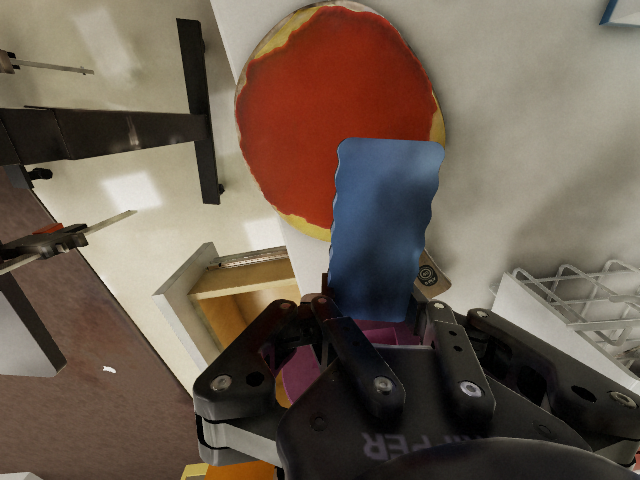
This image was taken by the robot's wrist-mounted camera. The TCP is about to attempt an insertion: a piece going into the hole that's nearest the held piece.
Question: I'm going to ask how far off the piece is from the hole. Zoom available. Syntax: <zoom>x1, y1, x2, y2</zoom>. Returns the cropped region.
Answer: <zoom>140, 90, 480, 430</zoom>
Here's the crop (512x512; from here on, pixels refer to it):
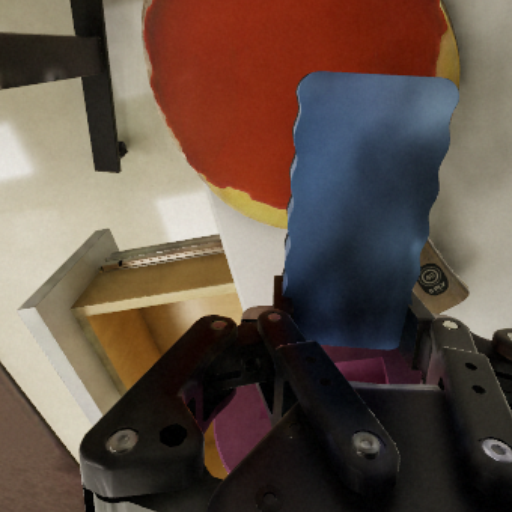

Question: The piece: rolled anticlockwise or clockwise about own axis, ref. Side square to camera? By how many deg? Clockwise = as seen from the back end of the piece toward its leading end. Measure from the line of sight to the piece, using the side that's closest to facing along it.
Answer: anticlockwise, 12°

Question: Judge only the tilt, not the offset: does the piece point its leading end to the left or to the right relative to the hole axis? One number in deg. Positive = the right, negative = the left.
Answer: -17

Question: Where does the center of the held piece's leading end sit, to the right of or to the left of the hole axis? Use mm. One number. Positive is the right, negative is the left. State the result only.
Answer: 11.6

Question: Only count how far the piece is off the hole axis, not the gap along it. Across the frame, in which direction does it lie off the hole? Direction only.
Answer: right

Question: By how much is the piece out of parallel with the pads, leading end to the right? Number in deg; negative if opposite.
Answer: -1

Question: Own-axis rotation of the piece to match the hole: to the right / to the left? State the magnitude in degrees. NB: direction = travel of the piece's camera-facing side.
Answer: left, 1°

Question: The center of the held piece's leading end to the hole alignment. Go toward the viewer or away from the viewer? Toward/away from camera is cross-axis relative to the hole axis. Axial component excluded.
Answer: toward

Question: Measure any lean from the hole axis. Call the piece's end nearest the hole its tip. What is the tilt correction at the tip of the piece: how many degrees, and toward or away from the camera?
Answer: 5° away from the camera

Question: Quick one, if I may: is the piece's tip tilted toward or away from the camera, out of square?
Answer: Toward
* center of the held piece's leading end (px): [337, 331]
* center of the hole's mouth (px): [322, 386]
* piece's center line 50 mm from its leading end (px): [352, 228]
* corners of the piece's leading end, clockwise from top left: [286, 314], [383, 321], [396, 352], [285, 343]
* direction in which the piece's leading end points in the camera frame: [-0.05, 0.93, 0.36]
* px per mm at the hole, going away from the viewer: 2.0
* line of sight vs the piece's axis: 54°
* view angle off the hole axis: 39°
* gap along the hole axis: 15.5 mm
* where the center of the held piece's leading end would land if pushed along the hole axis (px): [342, 356]
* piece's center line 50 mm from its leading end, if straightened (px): [317, 236]
